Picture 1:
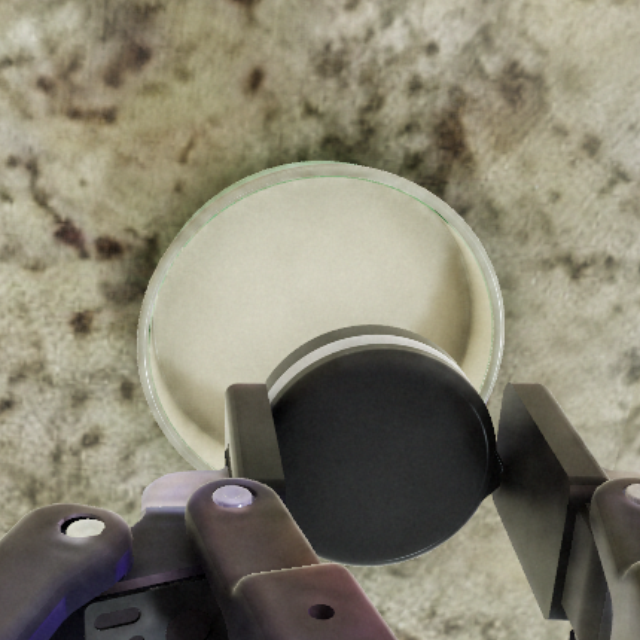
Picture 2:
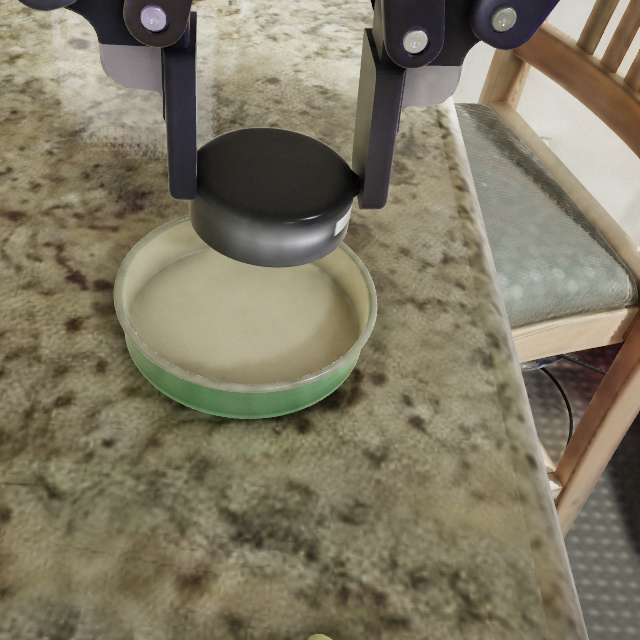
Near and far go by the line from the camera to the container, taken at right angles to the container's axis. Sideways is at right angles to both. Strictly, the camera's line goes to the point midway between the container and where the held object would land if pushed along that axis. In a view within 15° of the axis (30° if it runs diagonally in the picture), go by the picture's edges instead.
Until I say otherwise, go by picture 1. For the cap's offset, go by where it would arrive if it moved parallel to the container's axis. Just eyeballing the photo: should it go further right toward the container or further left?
It should go further left.
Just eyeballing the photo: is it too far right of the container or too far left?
It's too far right.
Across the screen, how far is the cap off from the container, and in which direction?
1.6 mm to the right
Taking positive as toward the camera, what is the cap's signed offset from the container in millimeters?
-5.3 mm
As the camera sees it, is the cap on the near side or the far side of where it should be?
the far side
